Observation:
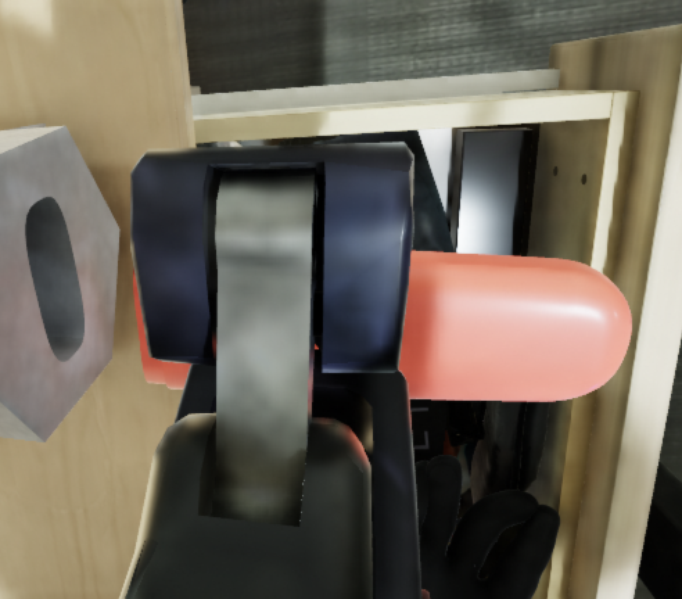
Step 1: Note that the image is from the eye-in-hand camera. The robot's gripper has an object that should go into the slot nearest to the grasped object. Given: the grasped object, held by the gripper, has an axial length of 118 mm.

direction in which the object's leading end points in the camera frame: [-0.97, -0.03, 0.25]

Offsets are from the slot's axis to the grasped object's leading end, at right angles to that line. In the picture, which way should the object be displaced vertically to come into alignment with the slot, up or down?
Up

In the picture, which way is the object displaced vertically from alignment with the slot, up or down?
Down
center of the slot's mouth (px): [57, 281]
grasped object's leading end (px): [146, 317]
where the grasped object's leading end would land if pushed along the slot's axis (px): [97, 315]
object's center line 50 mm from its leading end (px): [328, 323]

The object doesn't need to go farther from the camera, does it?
No, it doesn't.

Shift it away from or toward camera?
Toward

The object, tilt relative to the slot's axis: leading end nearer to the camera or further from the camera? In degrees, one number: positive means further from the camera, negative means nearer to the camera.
-6

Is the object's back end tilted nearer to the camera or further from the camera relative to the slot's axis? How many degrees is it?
further, 6°
